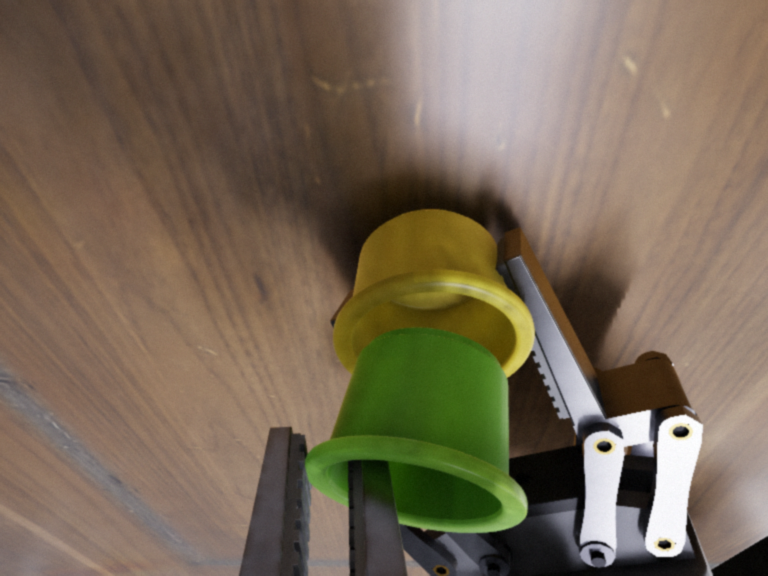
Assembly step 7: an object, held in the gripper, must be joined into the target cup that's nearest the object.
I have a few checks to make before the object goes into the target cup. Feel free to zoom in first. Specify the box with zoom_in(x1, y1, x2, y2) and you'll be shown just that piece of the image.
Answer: zoom_in(270, 230, 590, 550)
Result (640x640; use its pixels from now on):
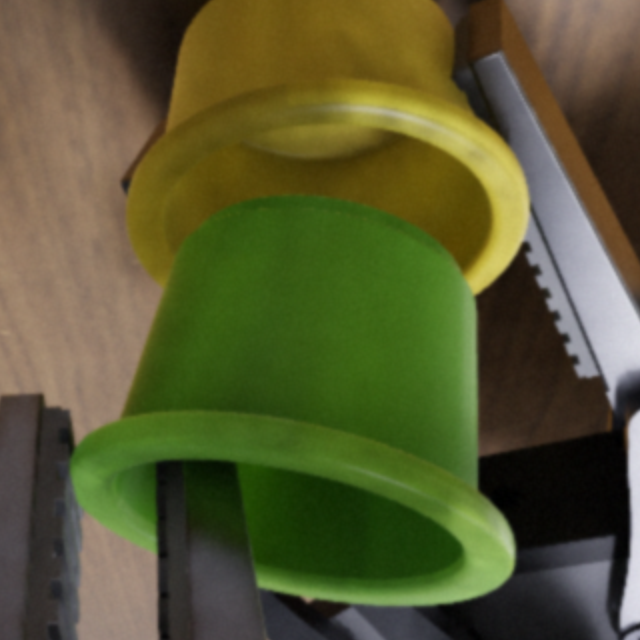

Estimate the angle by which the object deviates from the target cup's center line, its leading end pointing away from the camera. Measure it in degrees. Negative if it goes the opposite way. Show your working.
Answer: If it were straight, the object would be seen about 56° from end-on
It's seen about 60° from end-on
Its back end leans 60 - 56 = 4° away from the camera, so its leading end points towards the camera
Answer: -4

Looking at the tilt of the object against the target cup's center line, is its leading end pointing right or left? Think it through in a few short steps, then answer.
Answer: Leading end at [324, 272]
30 mm back along its center line: [288, 497]
If it were straight, that would be at [339, 495]
The difference has a component of 51.4 px left
At about 8.78 px/mm, that's 51.4 / 8.78 = 5.9 mm
Its back end leans asin(5.9 / 30) = 11° that way, so its leading end points right
Answer: Right

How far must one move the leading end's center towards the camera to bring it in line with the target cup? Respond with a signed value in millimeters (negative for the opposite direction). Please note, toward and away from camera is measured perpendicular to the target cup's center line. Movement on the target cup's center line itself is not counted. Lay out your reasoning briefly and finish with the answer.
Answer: Leading end at [324, 272], target cup at [324, 236]
Gap along the axis ≈ 6.1 mm
Pushed straight in, it lands at [322, 235]
Its miss has a component of 0.7 px towards the camera
Scale that way ≈ 4.29 px/mm
Offset = 0.7 / 4.29 = 0.2 mm
Answer: -0.2

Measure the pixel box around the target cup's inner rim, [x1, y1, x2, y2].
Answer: [162, 127, 492, 322]

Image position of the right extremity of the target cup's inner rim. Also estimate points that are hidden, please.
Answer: [493, 226]

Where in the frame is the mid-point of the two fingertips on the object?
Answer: [117, 468]

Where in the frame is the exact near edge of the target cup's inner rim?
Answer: [317, 126]

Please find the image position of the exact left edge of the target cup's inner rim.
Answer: [160, 245]

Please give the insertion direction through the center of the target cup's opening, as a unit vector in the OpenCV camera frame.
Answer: [0.01, -0.74, 0.68]

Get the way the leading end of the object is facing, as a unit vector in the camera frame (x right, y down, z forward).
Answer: [0.20, -0.77, 0.61]

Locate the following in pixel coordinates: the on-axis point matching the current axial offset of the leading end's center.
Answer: [327, 273]
